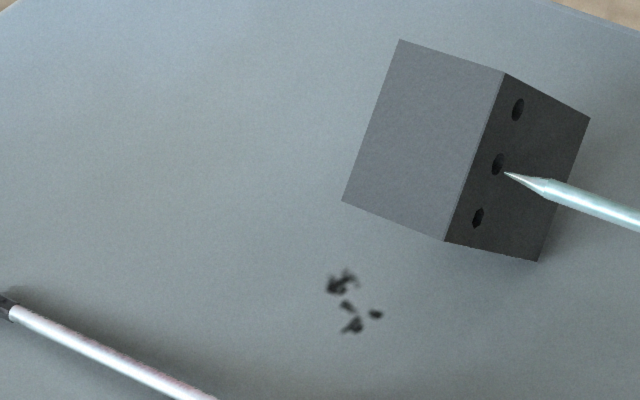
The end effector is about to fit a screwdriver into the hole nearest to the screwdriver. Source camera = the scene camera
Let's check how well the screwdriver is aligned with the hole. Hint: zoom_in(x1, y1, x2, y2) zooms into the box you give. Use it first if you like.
zoom_in(460, 110, 590, 240)
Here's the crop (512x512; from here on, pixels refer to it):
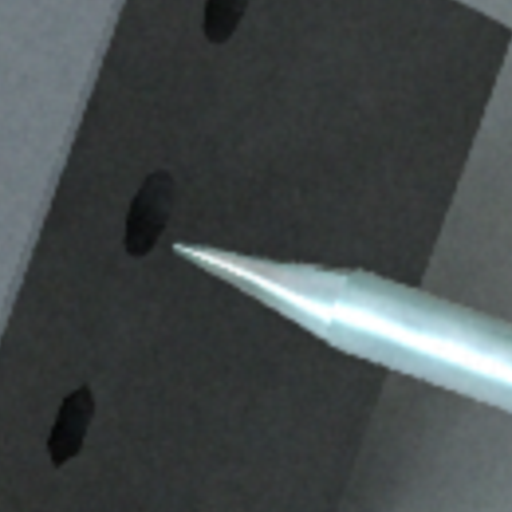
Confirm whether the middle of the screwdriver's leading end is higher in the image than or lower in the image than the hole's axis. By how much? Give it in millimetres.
lower, 1.6 mm
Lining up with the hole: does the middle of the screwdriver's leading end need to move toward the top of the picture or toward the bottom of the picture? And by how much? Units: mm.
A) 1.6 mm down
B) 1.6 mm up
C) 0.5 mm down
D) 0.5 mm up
B
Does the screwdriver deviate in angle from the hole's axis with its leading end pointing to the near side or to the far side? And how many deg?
near side, 5°
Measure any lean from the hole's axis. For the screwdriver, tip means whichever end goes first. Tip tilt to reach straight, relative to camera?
5° away from the camera.
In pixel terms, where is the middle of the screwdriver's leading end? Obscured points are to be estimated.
[185, 249]
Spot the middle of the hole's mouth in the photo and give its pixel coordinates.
[149, 213]
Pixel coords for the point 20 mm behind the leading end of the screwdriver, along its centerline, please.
[444, 343]
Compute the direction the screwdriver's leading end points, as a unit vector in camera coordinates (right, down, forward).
[-0.84, -0.33, 0.44]
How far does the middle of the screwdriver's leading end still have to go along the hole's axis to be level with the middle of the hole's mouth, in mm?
3.4 mm
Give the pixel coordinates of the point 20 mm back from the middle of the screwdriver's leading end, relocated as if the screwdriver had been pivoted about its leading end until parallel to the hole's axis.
[437, 340]
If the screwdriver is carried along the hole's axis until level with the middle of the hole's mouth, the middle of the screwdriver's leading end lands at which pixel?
[143, 234]
